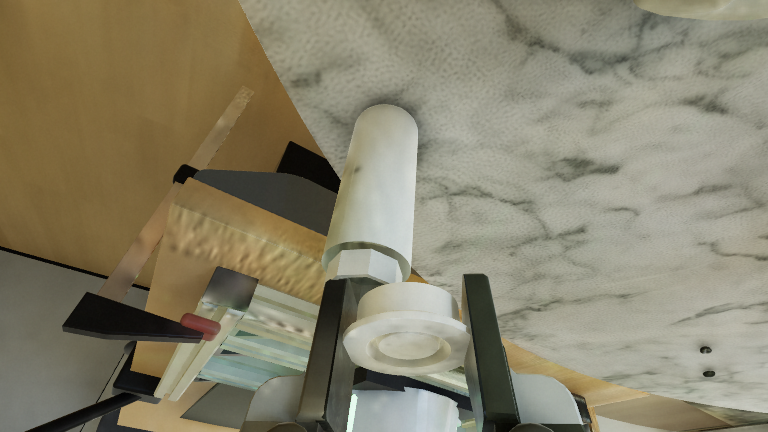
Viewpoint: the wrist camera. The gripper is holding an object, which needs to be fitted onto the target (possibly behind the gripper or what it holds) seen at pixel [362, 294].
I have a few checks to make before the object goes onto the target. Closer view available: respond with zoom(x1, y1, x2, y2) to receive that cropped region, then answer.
zoom(290, 152, 570, 432)
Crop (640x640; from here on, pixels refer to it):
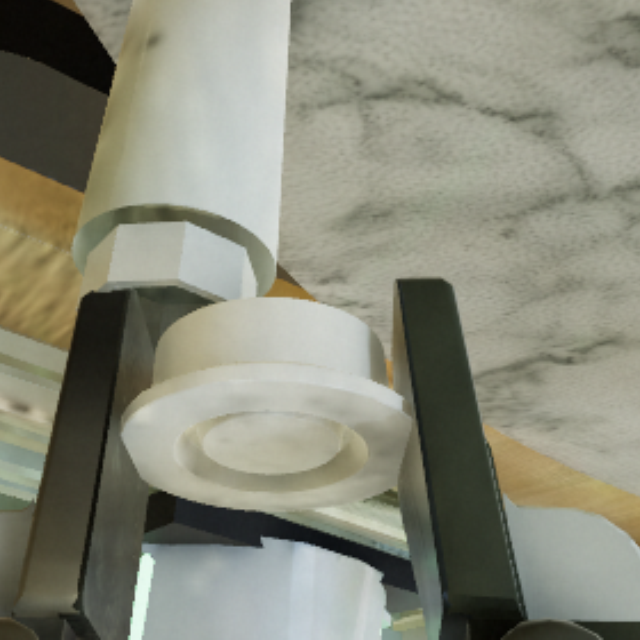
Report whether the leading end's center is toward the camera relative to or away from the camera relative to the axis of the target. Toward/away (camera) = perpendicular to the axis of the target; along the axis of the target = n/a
Toward
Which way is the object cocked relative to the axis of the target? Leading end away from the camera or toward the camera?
Away
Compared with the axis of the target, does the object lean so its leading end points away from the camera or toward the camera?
Away
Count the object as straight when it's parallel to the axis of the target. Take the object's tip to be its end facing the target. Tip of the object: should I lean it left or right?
Right.
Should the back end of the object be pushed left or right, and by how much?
Left, 3.2°
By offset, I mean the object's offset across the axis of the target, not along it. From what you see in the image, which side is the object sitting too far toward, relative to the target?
The right
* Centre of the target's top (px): (165, 324)
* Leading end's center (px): (269, 359)
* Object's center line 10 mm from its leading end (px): (270, 436)
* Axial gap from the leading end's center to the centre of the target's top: 0.38 cm
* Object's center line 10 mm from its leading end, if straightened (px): (264, 438)
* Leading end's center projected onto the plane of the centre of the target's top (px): (270, 331)
